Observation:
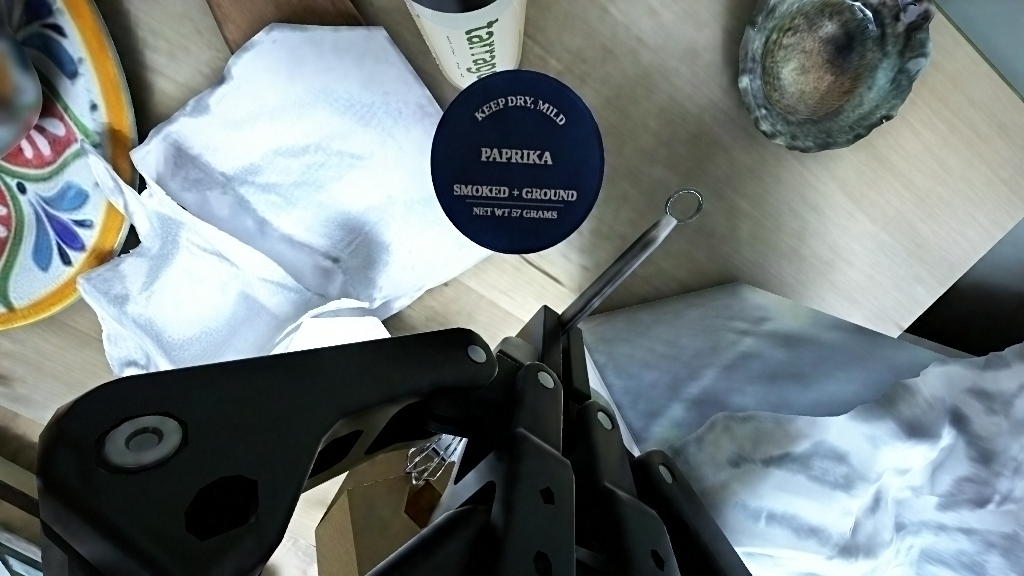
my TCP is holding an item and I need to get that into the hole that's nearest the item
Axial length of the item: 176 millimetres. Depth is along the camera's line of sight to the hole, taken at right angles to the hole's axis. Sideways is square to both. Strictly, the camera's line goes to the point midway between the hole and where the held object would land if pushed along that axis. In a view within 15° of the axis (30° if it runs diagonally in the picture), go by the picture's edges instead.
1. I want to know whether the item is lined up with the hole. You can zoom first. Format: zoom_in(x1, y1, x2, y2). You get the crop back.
zoom_in(340, 400, 500, 560)
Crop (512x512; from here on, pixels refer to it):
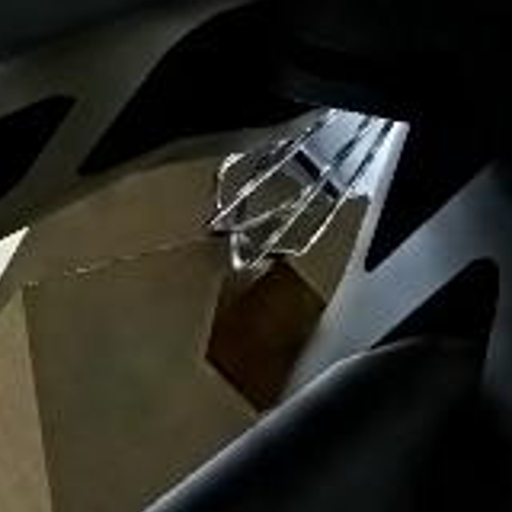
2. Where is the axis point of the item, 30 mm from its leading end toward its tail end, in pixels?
(324, 146)
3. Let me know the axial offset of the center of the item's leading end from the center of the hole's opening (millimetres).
4.7 mm
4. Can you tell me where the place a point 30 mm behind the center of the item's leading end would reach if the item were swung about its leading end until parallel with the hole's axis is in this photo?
(322, 139)
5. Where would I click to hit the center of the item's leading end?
(233, 236)
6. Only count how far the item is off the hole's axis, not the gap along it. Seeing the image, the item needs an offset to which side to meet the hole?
The right
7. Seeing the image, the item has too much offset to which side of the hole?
The left
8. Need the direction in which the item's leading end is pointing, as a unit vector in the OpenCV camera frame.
[-0.58, 0.69, 0.44]
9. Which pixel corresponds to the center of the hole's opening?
(271, 331)
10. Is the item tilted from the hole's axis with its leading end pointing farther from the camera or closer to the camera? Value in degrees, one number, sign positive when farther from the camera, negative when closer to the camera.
+1
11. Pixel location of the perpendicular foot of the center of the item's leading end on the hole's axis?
(285, 318)
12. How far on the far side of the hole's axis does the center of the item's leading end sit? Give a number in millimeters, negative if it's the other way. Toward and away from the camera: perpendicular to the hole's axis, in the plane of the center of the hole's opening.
+1.4
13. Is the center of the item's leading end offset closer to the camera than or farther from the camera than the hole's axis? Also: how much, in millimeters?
Farther, 1.4 mm
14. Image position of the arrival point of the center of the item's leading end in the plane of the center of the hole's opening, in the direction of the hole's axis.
(220, 250)
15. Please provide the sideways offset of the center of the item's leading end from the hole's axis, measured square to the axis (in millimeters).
14.6 mm
